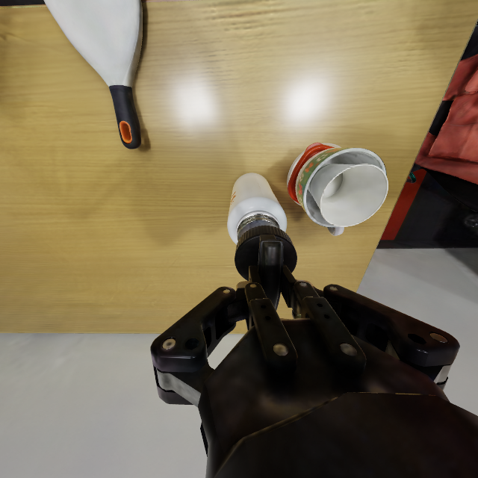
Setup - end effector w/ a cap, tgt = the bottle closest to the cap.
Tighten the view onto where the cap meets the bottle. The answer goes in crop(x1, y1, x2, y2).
crop(160, 180, 290, 310)
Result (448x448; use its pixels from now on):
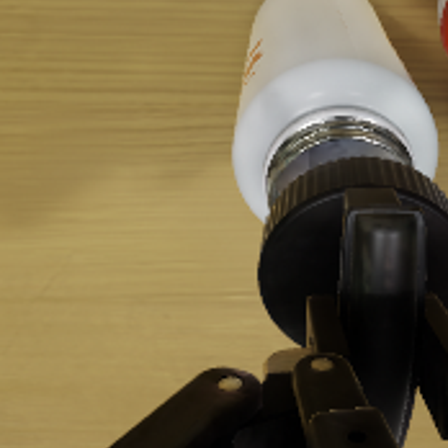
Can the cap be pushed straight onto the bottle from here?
Not yet. Swing the cap's tail end 3 degrees to the far side, pivoting on its leading end. Move the cap 3.1 mm left. Then push it straight on.
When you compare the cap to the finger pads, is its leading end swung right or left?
Right
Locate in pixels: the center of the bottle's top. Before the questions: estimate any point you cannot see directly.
[343, 203]
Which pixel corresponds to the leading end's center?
[359, 244]
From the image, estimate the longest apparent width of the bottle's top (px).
151 px
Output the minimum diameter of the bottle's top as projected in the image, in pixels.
129 px
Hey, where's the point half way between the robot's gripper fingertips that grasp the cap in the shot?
[368, 326]
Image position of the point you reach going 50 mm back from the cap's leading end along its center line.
[372, 340]
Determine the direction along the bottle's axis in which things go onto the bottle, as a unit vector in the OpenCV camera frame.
[0.02, -0.50, 0.86]
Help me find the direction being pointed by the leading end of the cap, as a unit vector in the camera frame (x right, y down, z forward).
[0.05, -0.47, 0.88]
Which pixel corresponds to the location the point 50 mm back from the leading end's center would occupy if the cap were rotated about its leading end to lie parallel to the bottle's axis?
[378, 345]
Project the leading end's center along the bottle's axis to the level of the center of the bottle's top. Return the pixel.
[351, 203]
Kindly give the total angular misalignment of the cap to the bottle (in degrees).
3 degrees
